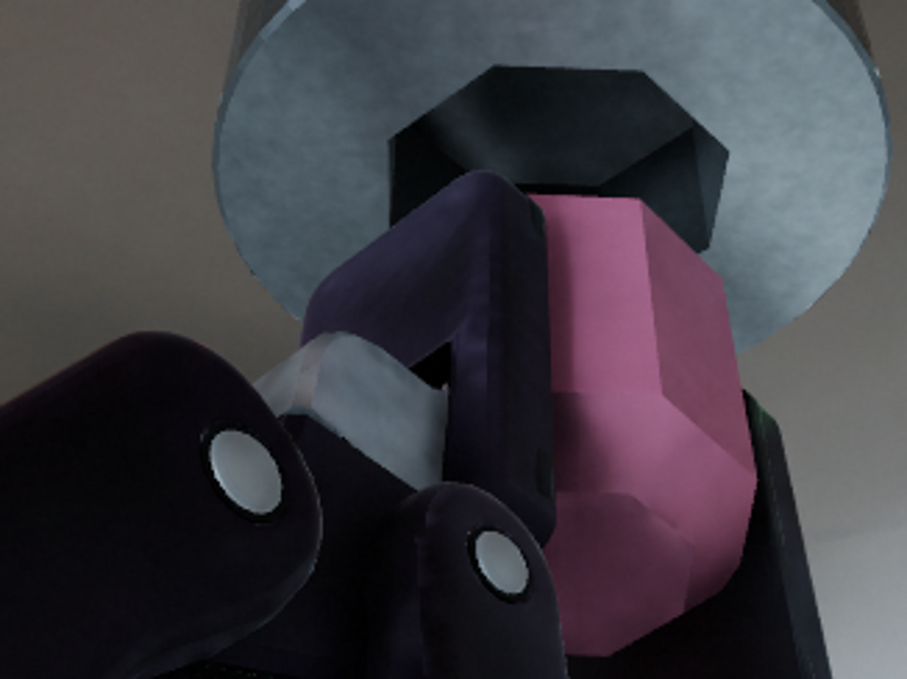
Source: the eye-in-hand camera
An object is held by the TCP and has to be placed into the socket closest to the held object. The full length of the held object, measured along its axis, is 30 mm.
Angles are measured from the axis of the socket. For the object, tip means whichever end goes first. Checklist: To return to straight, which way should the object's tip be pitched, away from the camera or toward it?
The tip should be pitched 10° toward the camera.
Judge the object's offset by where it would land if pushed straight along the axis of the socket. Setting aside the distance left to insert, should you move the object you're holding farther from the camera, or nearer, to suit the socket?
Nearer
